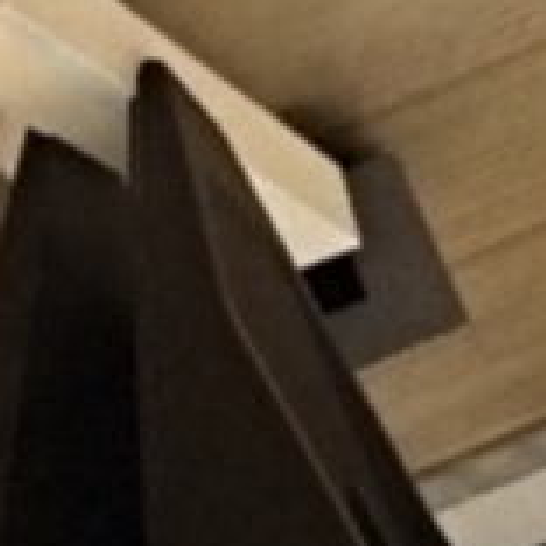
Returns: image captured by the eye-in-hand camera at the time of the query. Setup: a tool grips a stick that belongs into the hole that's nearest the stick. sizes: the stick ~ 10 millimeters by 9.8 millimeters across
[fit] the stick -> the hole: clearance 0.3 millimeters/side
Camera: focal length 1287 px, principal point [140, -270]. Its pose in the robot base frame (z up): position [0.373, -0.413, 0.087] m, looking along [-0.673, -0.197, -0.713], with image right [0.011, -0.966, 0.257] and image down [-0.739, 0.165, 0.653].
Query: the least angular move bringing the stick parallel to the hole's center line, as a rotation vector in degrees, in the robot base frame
[11, -16, -14]

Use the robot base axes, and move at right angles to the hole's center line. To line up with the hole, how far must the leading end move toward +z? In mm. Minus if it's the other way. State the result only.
4.3

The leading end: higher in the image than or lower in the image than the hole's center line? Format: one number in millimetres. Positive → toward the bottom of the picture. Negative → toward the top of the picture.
-5.3

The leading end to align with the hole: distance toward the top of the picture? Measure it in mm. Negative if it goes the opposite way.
-5.3

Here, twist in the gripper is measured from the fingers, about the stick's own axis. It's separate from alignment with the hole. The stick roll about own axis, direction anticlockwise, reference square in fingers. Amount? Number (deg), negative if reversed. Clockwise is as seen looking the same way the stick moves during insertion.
-1

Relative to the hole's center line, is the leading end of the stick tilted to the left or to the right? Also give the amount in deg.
21 degrees right

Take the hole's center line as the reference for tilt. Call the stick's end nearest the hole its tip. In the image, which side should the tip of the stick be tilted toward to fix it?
Left

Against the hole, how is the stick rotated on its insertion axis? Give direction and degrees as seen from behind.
Clockwise 5°

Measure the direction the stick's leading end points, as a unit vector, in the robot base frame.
[-0.84, -0.54, 0.01]

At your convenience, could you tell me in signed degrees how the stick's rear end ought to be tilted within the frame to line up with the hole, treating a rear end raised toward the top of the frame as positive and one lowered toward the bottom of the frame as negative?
-12°

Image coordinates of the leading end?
[313, 219]

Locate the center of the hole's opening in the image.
[310, 271]

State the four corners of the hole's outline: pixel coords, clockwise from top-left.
[255, 245], [333, 212], [368, 297], [287, 331]

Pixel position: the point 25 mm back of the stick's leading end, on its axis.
[210, 151]

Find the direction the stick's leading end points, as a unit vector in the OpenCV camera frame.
[0.52, 0.54, 0.67]

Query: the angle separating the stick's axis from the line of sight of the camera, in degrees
29

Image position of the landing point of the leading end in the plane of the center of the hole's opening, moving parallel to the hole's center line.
[319, 224]

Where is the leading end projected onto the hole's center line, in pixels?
[303, 268]

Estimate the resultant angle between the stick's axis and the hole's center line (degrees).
24
